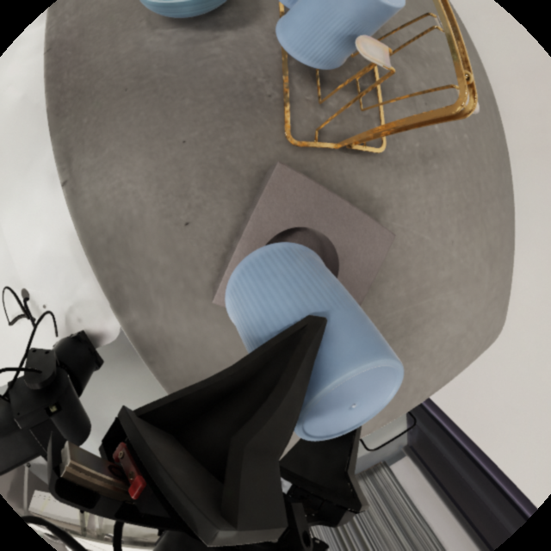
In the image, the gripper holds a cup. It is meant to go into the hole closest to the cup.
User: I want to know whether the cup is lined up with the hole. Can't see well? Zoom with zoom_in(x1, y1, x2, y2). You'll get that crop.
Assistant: zoom_in(120, 140, 420, 440)
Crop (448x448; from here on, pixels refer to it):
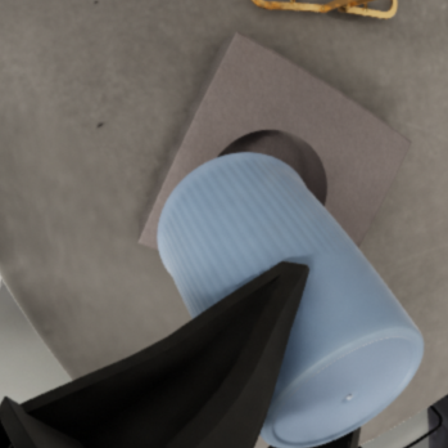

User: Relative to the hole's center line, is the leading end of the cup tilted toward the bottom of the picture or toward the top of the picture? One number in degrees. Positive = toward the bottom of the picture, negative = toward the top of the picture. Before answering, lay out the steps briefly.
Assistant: Leading end at [238, 230]
50 mm back along its center line: [276, 288]
If it were straight, that would be at [268, 275]
The difference has a component of 14.1 px toward the bottom of the picture
At about 2.18 px/mm, that's 14.1 / 2.18 = 6.5 mm
Its tail end leans asin(6.5 / 50) = 7° that way, so its leading end points toward the top of the picture
Answer: -7

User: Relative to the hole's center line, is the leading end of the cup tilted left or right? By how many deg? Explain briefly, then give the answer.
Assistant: Leading end at [238, 230]
50 mm back along its center line: [276, 288]
If it were straight, that would be at [268, 275]
The difference has a component of 8.6 px right
At about 2.39 px/mm, that's 8.6 / 2.39 = 3.6 mm
Its tail end leans asin(3.6 / 50) = 4° that way, so its leading end points left
Answer: Left, 4 degrees

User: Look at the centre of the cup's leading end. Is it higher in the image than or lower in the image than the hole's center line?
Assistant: Lower

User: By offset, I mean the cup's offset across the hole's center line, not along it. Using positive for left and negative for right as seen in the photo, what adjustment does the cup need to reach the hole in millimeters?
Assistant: -30.6 mm

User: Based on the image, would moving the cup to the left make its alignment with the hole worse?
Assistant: Yes

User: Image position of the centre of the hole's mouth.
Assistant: [268, 195]

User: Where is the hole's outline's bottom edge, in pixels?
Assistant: [266, 255]

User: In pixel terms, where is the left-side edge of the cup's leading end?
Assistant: [157, 239]

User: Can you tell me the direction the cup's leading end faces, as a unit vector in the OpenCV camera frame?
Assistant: [-0.29, -0.40, 0.87]

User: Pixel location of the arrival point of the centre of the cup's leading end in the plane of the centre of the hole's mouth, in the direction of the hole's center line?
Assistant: [221, 205]
